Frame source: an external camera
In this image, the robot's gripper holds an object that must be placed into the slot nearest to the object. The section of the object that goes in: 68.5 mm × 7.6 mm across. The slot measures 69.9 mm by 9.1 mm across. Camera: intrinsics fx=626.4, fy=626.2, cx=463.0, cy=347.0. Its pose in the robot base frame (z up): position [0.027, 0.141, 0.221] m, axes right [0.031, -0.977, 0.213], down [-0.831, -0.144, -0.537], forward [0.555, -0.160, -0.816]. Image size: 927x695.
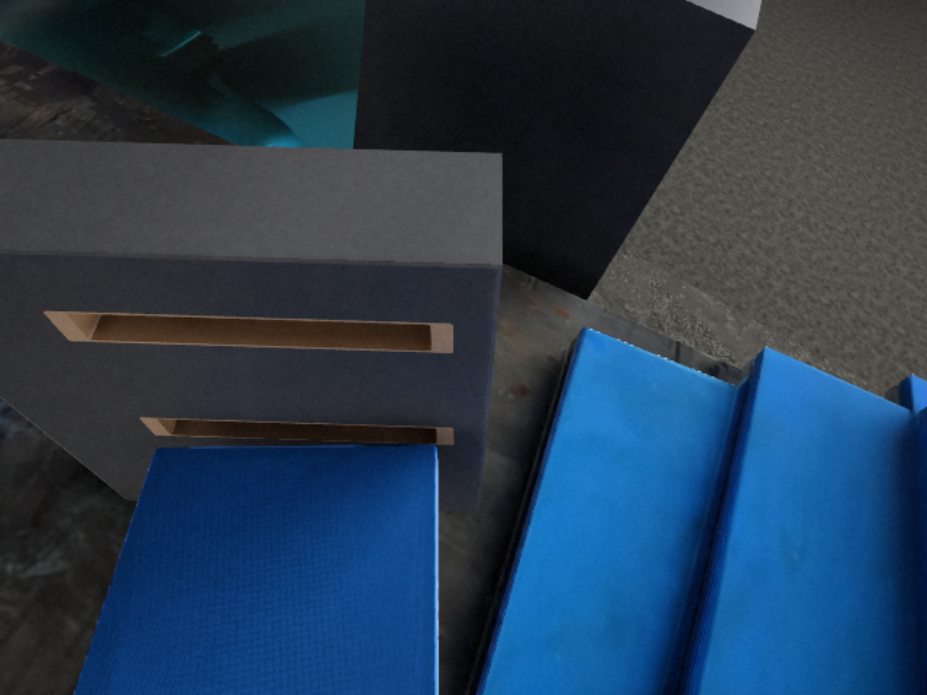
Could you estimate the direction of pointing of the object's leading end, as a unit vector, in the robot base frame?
[1.00, 0.02, 0.00]
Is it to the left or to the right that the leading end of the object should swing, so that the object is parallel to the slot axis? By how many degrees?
right, 1 degree
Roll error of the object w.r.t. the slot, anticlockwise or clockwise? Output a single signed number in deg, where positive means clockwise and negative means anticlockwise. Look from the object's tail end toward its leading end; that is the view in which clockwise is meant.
-1
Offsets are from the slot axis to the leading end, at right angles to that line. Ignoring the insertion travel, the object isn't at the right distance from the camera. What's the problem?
It's too close to the camera.
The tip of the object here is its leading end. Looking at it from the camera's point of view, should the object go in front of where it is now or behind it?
behind
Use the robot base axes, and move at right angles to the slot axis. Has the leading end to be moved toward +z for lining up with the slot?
no
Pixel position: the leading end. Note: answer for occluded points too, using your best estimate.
[301, 449]
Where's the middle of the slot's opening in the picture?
[300, 431]
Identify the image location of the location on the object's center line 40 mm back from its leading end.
[272, 624]
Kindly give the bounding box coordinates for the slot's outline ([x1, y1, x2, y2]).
[156, 418, 437, 443]
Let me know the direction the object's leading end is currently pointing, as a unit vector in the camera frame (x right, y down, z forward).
[0.01, -0.83, 0.55]
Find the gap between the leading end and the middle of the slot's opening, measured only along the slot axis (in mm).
6.2 mm
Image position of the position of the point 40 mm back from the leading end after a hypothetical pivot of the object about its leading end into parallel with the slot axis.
[267, 624]
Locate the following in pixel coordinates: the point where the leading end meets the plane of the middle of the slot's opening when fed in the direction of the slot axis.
[305, 426]
